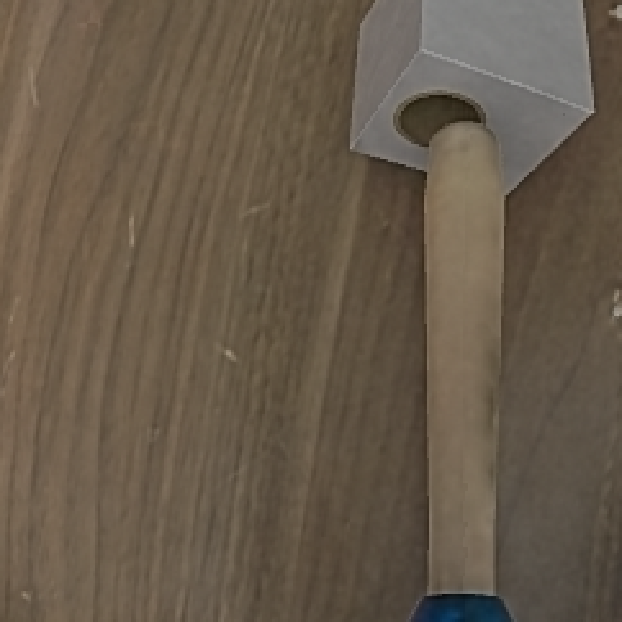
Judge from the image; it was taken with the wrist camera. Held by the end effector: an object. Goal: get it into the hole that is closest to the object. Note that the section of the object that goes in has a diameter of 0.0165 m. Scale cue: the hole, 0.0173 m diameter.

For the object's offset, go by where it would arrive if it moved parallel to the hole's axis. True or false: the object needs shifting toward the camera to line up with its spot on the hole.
True
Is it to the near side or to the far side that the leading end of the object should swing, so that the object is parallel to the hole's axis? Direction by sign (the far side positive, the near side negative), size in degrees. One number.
0.8
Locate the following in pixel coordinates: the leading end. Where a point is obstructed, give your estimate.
(465, 136)
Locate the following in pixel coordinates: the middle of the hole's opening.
(439, 120)
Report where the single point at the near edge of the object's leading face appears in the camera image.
(465, 116)
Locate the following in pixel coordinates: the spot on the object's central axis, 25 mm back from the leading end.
(464, 232)
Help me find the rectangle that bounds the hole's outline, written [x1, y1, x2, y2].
[399, 95, 479, 144]
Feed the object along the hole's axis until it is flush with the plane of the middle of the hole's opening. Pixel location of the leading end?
(465, 130)
